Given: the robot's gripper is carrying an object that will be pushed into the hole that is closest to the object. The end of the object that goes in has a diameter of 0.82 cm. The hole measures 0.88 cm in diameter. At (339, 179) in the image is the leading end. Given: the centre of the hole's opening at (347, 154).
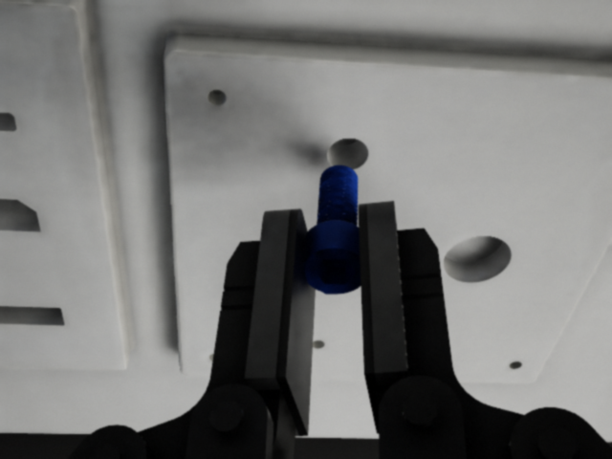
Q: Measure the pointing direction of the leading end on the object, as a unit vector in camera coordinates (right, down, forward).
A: [0.06, -0.67, 0.74]

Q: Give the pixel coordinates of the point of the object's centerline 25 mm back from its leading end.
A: (335, 260)

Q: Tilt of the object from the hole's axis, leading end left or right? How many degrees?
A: Right, 5°

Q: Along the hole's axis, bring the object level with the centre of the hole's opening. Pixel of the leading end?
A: (337, 161)

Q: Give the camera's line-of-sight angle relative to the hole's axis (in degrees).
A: 39°

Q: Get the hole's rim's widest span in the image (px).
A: 40 px

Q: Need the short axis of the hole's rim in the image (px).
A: 31 px

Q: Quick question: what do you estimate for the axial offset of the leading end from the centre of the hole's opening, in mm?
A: 6 mm

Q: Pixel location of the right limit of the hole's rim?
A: (367, 152)

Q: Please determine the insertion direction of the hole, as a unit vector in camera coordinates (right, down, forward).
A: [-0.03, -0.70, 0.72]

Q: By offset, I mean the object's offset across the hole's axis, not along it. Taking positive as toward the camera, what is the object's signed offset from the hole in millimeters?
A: -2 mm

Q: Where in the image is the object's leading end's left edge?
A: (320, 180)

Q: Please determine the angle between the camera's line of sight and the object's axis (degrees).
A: 39°

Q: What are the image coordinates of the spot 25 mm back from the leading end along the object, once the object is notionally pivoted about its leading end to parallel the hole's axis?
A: (347, 263)

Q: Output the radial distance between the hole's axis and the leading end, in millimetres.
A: 3 mm
